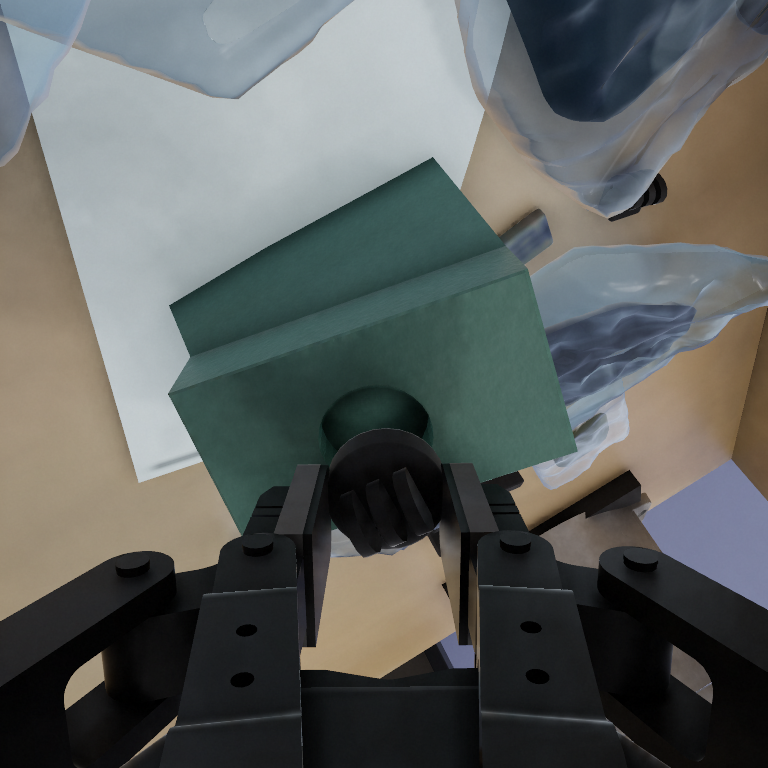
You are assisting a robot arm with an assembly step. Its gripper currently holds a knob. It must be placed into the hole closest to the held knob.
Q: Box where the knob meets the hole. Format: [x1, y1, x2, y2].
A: [260, 330, 520, 590]
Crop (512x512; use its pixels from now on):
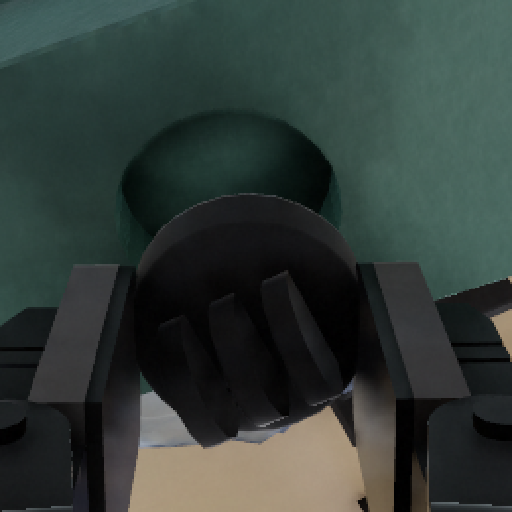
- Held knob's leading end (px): [248, 294]
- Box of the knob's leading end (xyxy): [133, 191, 362, 391]
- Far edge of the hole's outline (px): [236, 311]
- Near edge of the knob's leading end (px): [240, 190]
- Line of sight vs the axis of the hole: 27°
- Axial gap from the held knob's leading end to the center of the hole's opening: 11 mm
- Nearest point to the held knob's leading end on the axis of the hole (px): [231, 255]
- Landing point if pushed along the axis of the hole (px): [244, 250]
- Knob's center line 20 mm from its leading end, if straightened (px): [256, 393]
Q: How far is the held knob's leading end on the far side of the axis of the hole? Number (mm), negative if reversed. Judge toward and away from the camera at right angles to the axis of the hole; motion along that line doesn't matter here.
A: +5
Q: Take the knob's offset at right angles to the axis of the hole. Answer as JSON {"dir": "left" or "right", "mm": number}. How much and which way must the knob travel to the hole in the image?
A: {"dir": "left", "mm": 2}
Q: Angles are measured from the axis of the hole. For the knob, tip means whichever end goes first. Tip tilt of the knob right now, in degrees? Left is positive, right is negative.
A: -2°
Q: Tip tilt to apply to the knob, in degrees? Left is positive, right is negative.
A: +2°
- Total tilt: 2°
